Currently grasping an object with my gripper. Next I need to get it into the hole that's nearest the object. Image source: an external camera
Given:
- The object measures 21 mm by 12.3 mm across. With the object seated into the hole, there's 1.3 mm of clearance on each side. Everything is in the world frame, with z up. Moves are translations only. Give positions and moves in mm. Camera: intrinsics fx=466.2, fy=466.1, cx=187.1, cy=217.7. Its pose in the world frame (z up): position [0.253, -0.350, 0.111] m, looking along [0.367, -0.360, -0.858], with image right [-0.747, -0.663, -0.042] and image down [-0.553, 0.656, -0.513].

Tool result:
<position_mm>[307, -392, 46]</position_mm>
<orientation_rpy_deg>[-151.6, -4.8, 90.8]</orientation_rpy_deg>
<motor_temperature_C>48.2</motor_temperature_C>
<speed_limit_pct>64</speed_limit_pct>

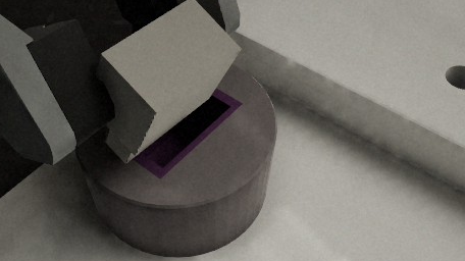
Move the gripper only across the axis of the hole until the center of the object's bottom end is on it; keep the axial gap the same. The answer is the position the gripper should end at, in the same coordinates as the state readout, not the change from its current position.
[308, -403, 46]
